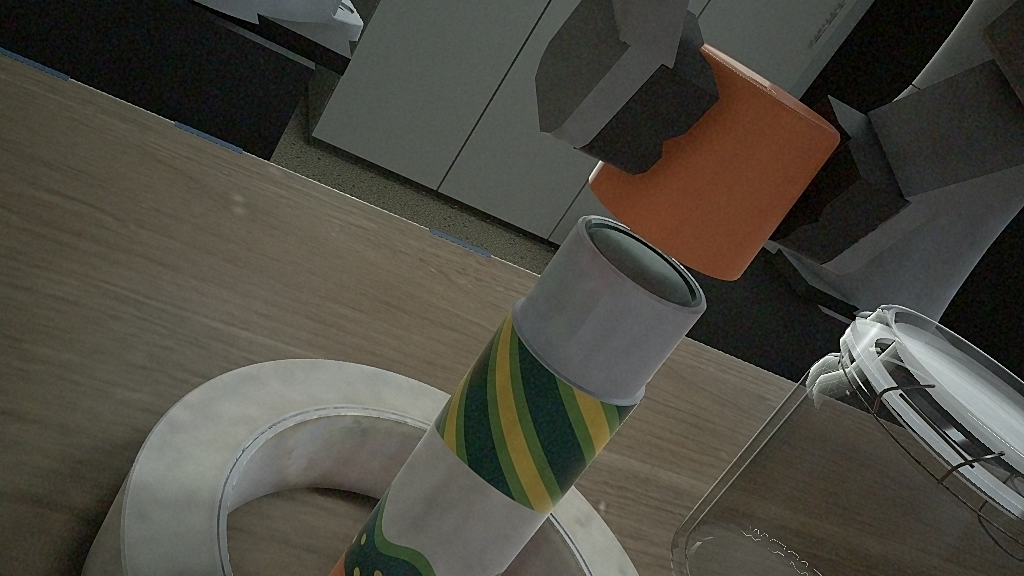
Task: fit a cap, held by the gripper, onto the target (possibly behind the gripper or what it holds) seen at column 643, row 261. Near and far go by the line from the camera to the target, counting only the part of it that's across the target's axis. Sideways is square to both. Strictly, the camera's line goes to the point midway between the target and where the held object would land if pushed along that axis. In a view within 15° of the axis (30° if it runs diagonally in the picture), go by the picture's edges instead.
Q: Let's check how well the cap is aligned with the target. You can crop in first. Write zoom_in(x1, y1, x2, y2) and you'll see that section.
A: zoom_in(400, 40, 830, 470)
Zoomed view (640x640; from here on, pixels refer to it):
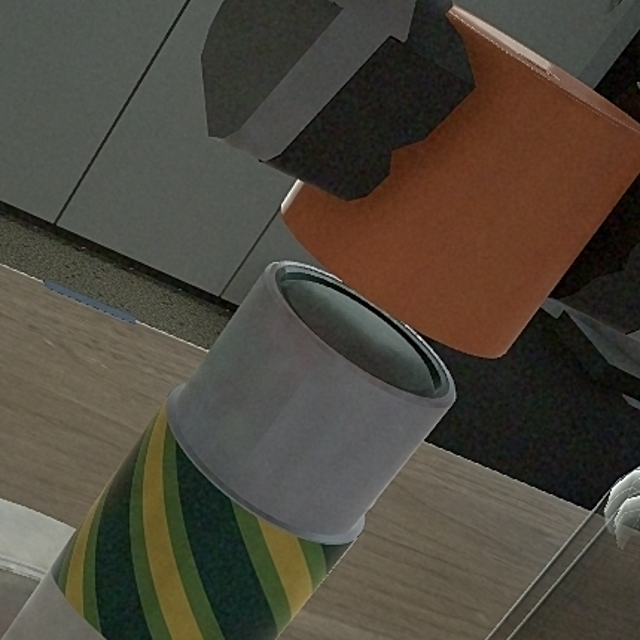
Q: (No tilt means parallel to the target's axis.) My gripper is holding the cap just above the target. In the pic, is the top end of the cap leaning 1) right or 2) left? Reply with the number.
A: 2
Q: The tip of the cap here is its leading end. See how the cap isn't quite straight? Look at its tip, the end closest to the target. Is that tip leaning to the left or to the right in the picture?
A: Right
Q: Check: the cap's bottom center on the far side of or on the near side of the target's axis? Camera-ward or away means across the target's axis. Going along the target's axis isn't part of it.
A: near side
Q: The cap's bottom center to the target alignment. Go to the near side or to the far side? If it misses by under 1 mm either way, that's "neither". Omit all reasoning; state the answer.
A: far side
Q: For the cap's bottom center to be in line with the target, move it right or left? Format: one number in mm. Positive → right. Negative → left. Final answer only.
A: 0.7
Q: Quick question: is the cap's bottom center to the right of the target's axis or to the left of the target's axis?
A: left
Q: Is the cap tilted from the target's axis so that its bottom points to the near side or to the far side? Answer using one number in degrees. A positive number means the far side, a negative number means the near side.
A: -1
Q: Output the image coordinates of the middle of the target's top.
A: (363, 329)
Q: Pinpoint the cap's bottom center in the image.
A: (393, 276)
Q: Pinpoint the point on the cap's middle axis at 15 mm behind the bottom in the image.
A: (481, 149)
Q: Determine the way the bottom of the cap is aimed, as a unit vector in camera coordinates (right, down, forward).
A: [-0.50, 0.78, 0.38]
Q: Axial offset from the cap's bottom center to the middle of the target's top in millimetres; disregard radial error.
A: 8.2 mm
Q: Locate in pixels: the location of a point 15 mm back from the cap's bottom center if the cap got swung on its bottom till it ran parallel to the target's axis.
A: (484, 152)
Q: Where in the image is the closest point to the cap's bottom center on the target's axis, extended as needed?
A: (408, 268)
